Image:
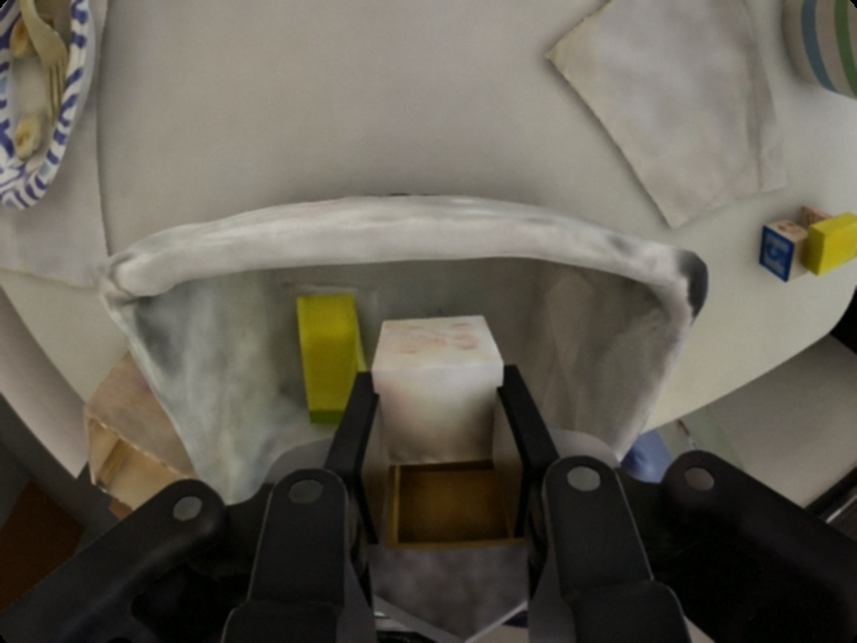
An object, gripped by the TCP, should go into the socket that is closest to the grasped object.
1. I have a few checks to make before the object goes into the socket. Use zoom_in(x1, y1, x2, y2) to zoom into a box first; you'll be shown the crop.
zoom_in(280, 293, 630, 643)
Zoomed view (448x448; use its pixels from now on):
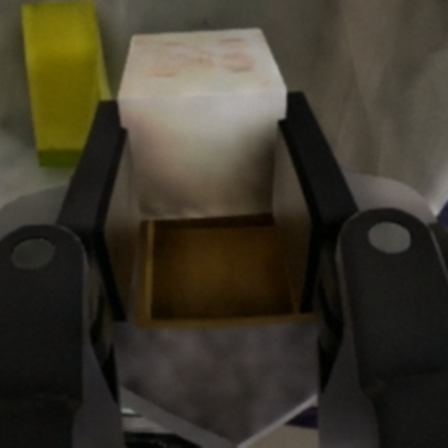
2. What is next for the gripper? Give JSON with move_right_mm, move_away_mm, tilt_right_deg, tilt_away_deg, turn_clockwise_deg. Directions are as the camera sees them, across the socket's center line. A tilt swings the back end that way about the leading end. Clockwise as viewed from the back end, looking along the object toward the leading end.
{"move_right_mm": 5.6, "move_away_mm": -11.9, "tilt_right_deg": 4, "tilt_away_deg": -11, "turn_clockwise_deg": 0}
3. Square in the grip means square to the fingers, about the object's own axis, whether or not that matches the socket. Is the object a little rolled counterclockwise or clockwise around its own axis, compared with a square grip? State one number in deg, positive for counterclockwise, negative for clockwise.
0
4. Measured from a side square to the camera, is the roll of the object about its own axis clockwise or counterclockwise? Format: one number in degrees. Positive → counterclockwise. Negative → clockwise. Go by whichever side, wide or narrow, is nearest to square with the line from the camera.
1
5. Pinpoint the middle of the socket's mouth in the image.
(224, 249)
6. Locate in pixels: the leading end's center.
(204, 174)
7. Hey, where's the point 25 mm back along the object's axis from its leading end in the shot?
(199, 73)
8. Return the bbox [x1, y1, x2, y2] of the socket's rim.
[144, 187, 312, 319]
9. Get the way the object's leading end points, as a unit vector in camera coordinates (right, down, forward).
[0.05, 0.93, 0.37]
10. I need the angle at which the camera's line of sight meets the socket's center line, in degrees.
31 deg
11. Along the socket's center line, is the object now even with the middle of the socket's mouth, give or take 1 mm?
No
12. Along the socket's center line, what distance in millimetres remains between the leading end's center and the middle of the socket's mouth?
12 mm
